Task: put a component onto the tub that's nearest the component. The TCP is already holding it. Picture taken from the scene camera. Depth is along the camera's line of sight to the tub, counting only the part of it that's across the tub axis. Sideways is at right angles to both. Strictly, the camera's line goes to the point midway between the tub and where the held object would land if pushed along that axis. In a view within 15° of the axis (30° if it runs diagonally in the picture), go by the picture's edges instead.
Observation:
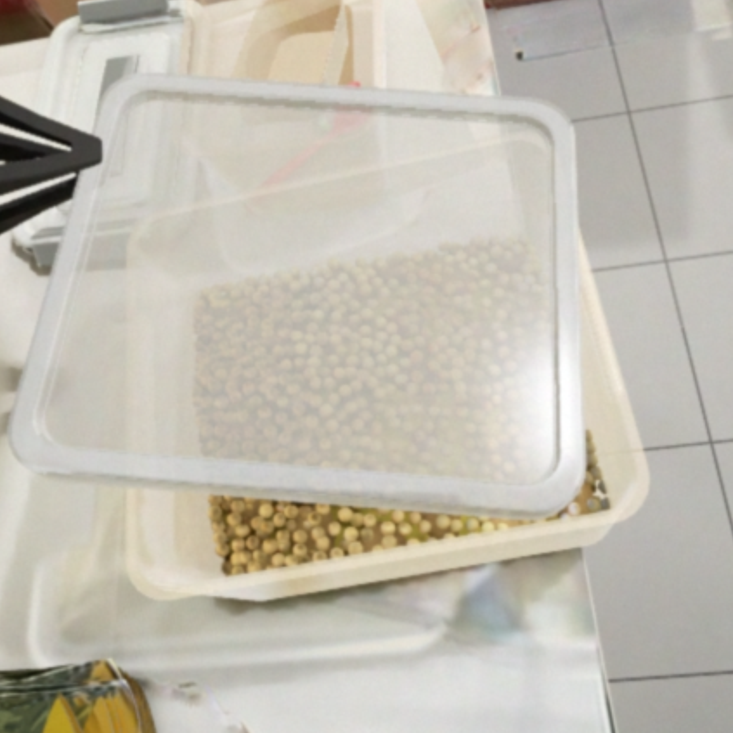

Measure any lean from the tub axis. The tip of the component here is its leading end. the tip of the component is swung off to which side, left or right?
left

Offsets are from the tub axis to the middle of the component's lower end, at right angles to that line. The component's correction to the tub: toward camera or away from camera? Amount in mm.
Toward camera, 29 mm.

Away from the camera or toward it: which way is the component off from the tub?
away

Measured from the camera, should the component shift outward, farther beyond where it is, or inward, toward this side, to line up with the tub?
Inward

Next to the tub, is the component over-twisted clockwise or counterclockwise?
clockwise

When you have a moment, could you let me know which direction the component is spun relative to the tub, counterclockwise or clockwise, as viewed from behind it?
Clockwise

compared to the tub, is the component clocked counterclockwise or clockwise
clockwise
